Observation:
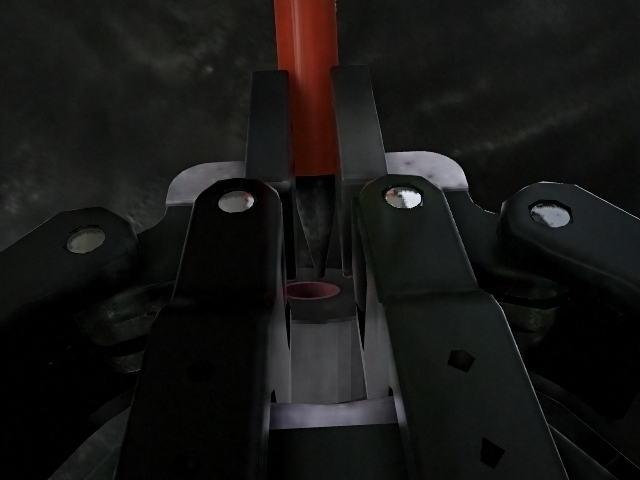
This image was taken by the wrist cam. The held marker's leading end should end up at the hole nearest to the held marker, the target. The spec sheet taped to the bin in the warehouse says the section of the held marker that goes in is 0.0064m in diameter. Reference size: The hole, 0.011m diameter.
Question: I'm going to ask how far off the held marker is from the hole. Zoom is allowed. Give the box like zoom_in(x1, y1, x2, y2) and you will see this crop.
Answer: zoom_in(200, 120, 420, 340)
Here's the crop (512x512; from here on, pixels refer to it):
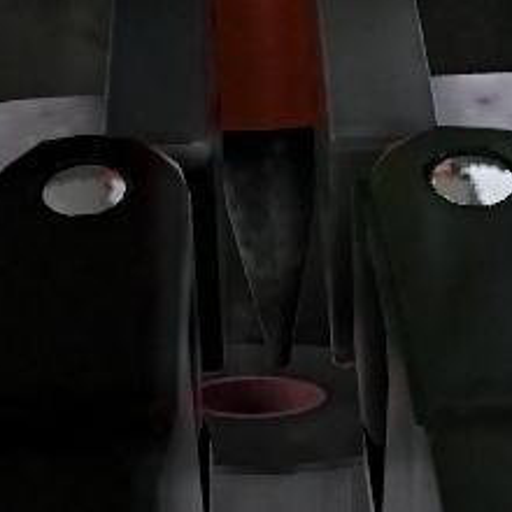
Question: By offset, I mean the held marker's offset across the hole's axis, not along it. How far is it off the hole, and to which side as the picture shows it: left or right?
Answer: 2.6 mm to the right
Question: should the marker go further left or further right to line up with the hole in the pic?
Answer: further left
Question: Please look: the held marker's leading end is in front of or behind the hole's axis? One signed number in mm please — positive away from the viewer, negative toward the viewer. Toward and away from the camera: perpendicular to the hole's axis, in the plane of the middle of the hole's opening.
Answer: 2.3
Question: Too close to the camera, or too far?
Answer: Too far.
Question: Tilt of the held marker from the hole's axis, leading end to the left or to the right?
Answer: right
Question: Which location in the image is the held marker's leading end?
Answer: [281, 367]
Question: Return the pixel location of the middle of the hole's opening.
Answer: [253, 395]
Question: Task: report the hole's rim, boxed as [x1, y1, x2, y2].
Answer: [192, 379, 314, 414]
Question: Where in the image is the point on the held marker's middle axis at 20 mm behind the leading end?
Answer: [268, 149]
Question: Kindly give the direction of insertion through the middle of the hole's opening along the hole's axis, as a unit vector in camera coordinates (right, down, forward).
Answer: [0.01, 0.98, 0.20]
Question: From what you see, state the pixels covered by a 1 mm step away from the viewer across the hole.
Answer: 3.1
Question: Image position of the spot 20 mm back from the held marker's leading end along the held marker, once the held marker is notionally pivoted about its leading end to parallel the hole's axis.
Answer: [279, 149]
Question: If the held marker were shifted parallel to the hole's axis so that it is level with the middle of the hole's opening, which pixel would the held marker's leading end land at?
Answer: [281, 388]
